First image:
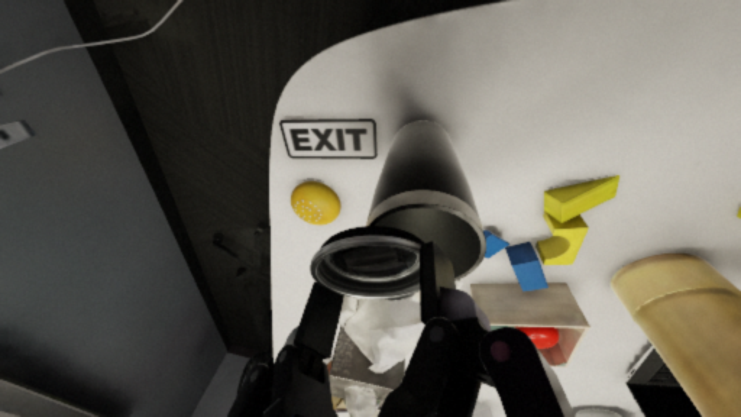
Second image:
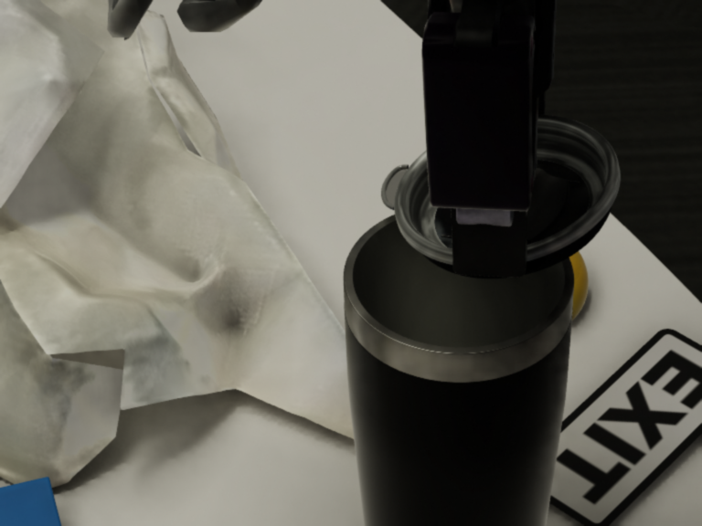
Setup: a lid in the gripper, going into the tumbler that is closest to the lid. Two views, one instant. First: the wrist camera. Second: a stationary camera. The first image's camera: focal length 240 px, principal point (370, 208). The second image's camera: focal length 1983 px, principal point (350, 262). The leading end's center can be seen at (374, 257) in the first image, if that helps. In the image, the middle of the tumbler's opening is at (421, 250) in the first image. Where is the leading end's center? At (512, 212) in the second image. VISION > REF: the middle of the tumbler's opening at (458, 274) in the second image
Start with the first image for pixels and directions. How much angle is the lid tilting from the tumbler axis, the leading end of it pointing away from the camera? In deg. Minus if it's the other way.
-10

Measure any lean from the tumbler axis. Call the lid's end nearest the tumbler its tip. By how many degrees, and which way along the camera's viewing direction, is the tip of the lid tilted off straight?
10° toward the camera

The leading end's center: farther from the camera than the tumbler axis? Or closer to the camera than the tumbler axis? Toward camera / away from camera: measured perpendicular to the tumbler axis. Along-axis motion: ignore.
farther

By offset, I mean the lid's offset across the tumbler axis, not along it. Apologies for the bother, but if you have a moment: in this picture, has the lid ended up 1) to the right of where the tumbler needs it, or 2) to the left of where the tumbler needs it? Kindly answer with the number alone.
2

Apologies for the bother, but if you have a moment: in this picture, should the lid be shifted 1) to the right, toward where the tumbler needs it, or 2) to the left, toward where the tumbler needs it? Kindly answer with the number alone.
1

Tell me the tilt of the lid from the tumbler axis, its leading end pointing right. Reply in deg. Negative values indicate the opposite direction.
-8

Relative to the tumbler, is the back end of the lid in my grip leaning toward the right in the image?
Yes
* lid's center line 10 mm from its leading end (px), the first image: (374, 273)
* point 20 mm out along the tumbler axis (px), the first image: (421, 279)
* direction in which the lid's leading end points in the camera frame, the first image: [0.01, -0.76, 0.65]
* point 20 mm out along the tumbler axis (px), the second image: (459, 225)
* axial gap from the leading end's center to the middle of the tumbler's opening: 7 mm
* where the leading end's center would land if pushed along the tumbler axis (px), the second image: (511, 230)
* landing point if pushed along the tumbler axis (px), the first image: (376, 247)

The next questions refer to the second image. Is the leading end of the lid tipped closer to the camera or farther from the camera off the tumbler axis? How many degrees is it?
closer, 1 degree
